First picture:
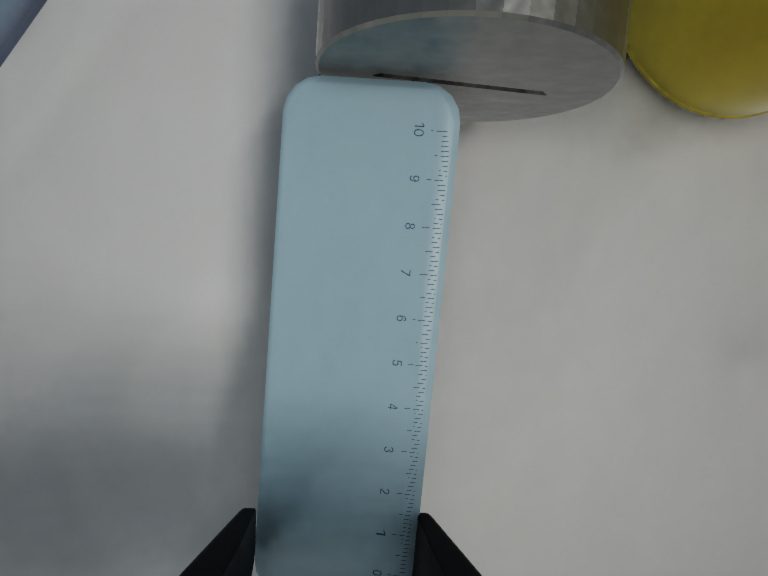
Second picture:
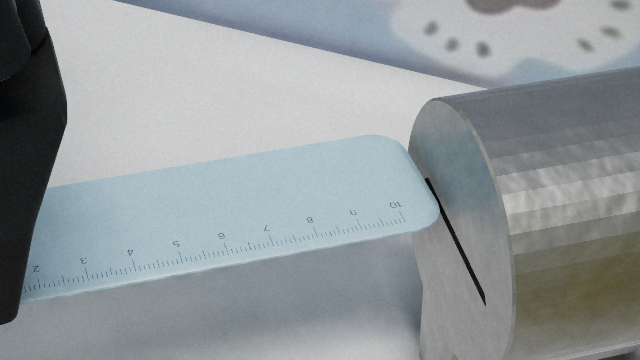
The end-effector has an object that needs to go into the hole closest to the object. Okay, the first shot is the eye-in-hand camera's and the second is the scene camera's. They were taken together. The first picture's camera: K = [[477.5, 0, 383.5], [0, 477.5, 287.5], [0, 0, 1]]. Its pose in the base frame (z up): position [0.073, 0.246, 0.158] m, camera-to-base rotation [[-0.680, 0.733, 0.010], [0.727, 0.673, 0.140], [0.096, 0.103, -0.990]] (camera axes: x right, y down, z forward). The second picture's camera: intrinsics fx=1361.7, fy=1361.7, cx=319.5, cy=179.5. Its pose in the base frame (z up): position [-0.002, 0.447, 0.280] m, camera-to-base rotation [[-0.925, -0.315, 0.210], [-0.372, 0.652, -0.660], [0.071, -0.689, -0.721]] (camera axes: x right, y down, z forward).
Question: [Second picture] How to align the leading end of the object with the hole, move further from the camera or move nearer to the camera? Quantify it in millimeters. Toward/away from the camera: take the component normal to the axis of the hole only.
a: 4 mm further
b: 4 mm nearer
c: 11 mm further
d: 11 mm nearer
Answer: d
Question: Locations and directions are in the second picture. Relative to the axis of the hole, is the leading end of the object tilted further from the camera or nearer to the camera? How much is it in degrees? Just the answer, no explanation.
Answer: 1° nearer
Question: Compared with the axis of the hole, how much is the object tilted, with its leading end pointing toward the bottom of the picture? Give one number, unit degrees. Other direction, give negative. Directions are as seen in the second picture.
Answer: 0
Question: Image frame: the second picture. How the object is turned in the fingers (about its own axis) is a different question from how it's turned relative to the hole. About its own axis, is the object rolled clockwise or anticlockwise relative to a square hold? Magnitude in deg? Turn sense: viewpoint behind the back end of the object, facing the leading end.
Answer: 10° anticlockwise
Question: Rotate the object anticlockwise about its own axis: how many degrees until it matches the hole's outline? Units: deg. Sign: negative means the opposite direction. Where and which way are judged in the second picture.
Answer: -10
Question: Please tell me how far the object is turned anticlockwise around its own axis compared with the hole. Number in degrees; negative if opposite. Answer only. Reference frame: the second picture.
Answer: 10
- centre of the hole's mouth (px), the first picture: (462,84)
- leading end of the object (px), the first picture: (373,78)
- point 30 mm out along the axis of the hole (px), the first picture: (449,223)
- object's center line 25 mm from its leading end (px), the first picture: (363,198)
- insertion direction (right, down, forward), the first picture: [0.08, -0.99, -0.10]
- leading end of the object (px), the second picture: (421,173)
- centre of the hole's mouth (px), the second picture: (454,237)
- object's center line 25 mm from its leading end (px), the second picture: (318,191)
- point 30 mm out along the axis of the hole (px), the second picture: (326,260)
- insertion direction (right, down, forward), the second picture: [0.95, -0.16, 0.25]
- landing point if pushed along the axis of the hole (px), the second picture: (426,172)
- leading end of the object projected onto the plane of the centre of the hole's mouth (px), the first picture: (373,72)
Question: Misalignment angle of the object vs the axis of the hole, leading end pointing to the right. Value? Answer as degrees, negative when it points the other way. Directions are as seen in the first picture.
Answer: 1
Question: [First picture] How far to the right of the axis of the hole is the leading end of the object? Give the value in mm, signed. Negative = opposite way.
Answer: -19
